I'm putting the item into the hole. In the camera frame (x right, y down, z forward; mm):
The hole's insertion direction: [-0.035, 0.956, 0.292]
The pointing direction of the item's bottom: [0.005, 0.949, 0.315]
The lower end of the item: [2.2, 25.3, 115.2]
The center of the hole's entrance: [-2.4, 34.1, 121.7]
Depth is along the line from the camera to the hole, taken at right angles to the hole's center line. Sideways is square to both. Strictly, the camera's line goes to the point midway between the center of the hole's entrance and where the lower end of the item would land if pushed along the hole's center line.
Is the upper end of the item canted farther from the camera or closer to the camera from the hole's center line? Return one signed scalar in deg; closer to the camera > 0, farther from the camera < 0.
+1
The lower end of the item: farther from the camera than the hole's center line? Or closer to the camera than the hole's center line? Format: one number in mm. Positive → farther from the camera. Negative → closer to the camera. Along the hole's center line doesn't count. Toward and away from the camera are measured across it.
-3.6
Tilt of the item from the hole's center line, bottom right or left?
right
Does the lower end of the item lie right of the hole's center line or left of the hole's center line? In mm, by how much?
right, 4.4 mm
